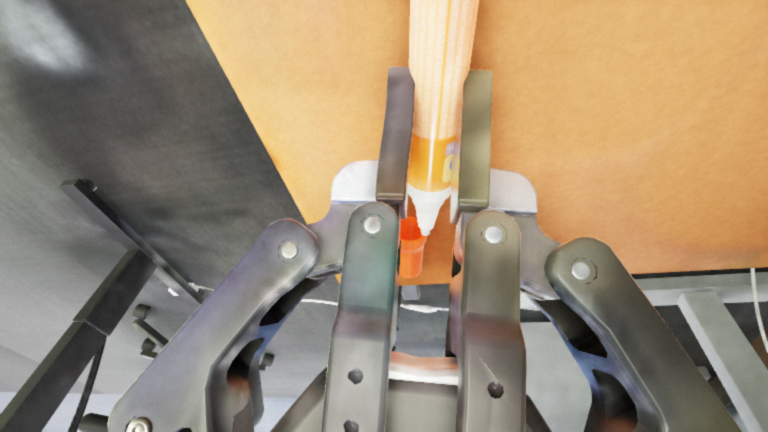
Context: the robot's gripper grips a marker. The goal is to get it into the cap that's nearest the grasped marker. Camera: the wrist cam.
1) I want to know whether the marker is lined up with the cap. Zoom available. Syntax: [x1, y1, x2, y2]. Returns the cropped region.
[370, 180, 470, 280]
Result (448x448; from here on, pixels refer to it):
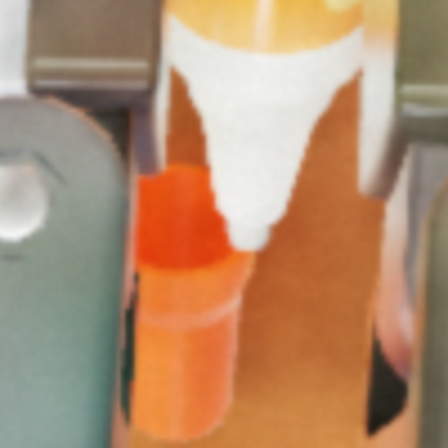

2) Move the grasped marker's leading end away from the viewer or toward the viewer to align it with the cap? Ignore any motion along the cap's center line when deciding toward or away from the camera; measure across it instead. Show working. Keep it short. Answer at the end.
Leading end at (247, 241), cap at (179, 219)
Gap along the axis ≈ 4.1 mm
Pushed straight in, it lands at (245, 271)
Its miss has a component of 49.3 px toward the viewer
Scale that way ≈ 8.05 px/mm
Offset = 49.3 / 8.05 = 6.1 mm
Final answer: Away

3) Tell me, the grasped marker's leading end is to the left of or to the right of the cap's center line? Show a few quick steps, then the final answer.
Leading end at (247, 241), cap at (179, 219)
Gap along the axis ≈ 4.1 mm
Pushed straight in, it lands at (245, 271)
Its miss has a component of 68.3 px to the right
Scale that way ≈ 10.94 px/mm
Offset = 68.3 / 10.94 = 6.2 mm
Final answer: Right

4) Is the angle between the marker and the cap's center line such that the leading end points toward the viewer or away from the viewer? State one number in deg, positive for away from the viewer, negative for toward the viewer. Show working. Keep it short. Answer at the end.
If it were straight, the marker would be seen about 43° from end-on
It's seen about 42° from end-on
Its tail end leans 43 - 42 = 1° toward the viewer, so its leading end points away from the viewer
Final answer: 1

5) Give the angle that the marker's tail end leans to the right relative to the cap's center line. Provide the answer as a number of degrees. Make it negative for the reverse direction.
1
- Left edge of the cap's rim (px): (111, 216)
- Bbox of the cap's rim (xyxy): [111, 171, 247, 270]
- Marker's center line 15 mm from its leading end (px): (257, 118)
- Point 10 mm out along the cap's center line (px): (180, 142)
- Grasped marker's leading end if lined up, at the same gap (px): (179, 188)
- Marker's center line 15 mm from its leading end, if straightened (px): (255, 116)
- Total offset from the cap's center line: 8.7 mm
